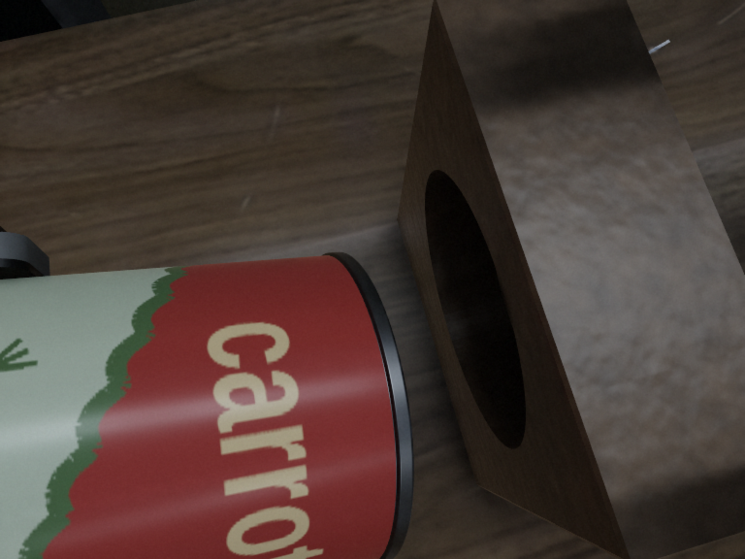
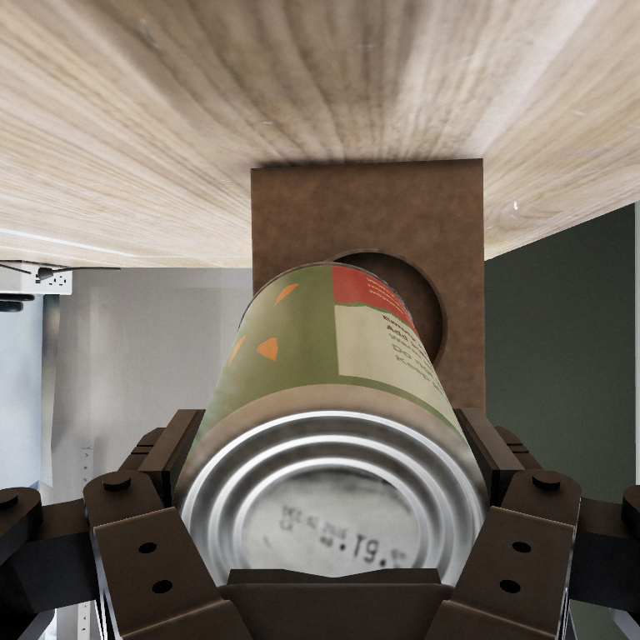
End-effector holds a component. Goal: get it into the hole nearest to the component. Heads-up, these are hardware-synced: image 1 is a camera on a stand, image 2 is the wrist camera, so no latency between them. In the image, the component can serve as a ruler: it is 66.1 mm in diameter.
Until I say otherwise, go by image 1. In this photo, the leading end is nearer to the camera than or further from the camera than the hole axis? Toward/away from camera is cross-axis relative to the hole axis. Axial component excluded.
Nearer

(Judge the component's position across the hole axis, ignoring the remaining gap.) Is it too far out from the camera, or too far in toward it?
Too far in toward the camera, 7.6 mm.

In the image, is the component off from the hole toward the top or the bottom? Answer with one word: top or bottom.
bottom

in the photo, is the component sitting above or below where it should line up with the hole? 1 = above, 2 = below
2

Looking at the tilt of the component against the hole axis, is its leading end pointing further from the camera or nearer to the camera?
Further

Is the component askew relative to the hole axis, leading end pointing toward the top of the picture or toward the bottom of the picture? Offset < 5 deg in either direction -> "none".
Down

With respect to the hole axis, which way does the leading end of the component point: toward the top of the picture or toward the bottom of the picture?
Down
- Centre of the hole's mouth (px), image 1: (467, 308)
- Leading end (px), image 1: (351, 401)
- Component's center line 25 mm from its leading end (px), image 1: (237, 420)
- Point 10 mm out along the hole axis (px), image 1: (427, 319)
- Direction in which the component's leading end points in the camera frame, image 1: [0.93, -0.08, 0.35]
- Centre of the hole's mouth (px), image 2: (366, 328)
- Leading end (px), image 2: (326, 349)
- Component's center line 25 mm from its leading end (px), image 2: (327, 378)
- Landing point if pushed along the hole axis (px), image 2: (333, 343)
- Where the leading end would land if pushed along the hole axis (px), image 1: (490, 362)

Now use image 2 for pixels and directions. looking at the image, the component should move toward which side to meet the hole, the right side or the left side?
the right side

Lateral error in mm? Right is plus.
-13.9 mm
